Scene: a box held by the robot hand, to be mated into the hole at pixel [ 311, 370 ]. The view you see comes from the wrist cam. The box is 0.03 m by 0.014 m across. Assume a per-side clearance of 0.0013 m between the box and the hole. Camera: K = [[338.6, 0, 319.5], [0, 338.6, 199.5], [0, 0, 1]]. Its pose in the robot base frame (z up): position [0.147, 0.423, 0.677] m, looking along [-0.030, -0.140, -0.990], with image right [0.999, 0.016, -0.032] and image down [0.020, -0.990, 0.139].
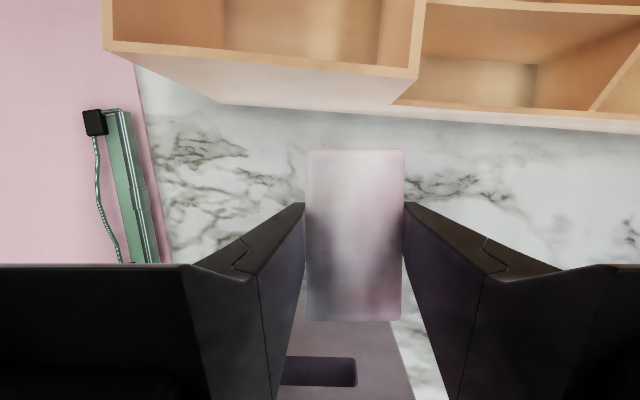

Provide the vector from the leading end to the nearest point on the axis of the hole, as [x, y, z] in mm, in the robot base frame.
[-13.8, -0.2, -5.3]

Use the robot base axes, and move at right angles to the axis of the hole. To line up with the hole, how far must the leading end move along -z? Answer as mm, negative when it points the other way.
5.3

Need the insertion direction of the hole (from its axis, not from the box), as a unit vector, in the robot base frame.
[0.01, -1.00, 0.00]

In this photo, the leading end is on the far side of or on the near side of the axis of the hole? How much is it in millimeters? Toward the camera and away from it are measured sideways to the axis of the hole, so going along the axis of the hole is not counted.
5.2 mm to the near side

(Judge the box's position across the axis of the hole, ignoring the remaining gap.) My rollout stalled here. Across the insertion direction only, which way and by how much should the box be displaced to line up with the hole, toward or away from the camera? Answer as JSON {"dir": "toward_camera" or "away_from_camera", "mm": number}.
{"dir": "away_from_camera", "mm": 5.2}

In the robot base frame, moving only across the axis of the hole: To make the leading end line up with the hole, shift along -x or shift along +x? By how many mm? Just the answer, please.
13.8 mm -x

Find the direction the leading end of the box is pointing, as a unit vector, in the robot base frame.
[0.02, -1.00, 0.03]

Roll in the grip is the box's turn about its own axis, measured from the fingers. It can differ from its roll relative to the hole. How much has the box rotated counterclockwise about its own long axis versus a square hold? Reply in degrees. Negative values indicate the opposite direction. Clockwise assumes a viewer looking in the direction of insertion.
3

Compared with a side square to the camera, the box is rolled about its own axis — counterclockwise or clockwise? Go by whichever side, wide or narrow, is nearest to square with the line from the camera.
Counterclockwise

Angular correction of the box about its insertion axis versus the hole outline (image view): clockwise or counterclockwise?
clockwise

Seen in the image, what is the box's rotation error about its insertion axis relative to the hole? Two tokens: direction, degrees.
anticlockwise 2

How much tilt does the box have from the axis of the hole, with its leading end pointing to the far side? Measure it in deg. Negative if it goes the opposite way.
-2

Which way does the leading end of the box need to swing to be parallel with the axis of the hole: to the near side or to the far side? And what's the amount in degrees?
2 deg to the far side
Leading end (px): (352, 313)
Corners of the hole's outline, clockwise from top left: (270, 355), (355, 357), (358, 387), (261, 384)
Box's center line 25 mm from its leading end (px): (352, 239)
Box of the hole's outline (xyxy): [261, 355, 358, 387]
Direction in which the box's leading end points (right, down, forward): [0.00, 0.99, 0.10]
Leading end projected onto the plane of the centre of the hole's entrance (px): (350, 381)
